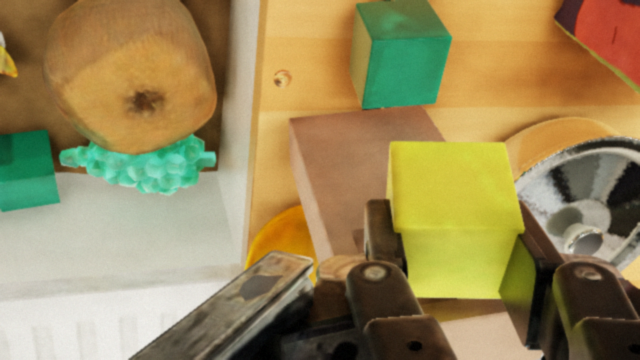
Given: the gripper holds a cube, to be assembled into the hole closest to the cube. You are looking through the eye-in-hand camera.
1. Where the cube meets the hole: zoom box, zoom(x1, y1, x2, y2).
zoom(320, 70, 610, 360)
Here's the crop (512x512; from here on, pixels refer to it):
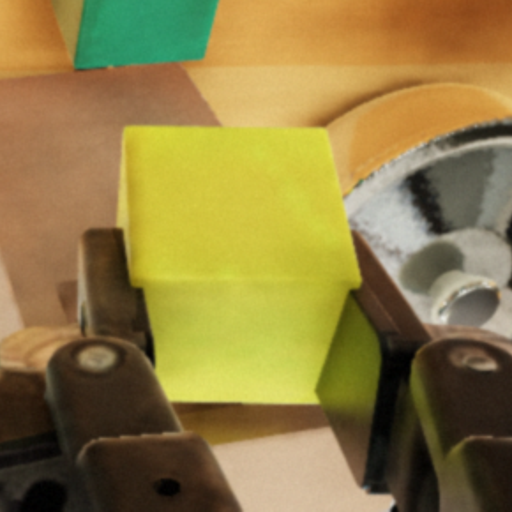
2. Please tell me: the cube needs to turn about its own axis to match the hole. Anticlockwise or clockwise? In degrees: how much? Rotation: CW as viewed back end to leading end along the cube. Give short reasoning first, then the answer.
Across its leading end, its midline runs from (116, 323) to (307, 326)
Matched to the hole, that would run from (120, 342) to (301, 308)
So it's rolled about 14° clockwise
So: anticlockwise, 14°
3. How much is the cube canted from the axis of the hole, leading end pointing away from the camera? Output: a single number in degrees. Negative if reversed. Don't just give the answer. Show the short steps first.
Leading end at (211, 325)
20 mm back along its center line: (226, 242)
If it were straight, that would be at (226, 224)
The difference has a component of 15.7 px nearer to the camera
At about 4.19 px/mm, that's 15.7 / 4.19 = 3.7 mm
Its back end leans asin(3.7 / 20) = 11° that way, so its leading end points further from the camera
So: 11
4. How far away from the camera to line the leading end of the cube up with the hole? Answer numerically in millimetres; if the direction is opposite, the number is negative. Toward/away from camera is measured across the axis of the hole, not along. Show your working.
Leading end at (211, 325), hole at (178, 334)
Gap along the axis ≈ 7.8 mm
Pushed straight in, it lands at (206, 360)
Its miss has a component of 21.5 px nearer to the camera
Scale that way ≈ 4.23 px/mm
Offset = 21.5 / 4.23 = 5.1 mm
So: 5.1
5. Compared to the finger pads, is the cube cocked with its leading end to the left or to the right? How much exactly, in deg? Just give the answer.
0°
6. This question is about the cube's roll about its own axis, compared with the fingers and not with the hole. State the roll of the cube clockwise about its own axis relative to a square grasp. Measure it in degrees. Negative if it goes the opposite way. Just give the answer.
1
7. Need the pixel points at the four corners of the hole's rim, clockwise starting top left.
(53, 282), (239, 257), (318, 392), (105, 426)
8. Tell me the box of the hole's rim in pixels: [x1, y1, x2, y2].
[53, 257, 318, 426]
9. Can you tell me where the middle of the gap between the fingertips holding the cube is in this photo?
(215, 280)
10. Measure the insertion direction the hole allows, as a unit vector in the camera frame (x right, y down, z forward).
[0.00, 0.81, 0.59]
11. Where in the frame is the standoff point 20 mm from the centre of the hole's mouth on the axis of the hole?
(190, 240)
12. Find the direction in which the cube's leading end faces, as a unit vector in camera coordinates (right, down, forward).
[0.03, 0.68, 0.73]
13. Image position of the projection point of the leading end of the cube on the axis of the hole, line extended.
(182, 299)
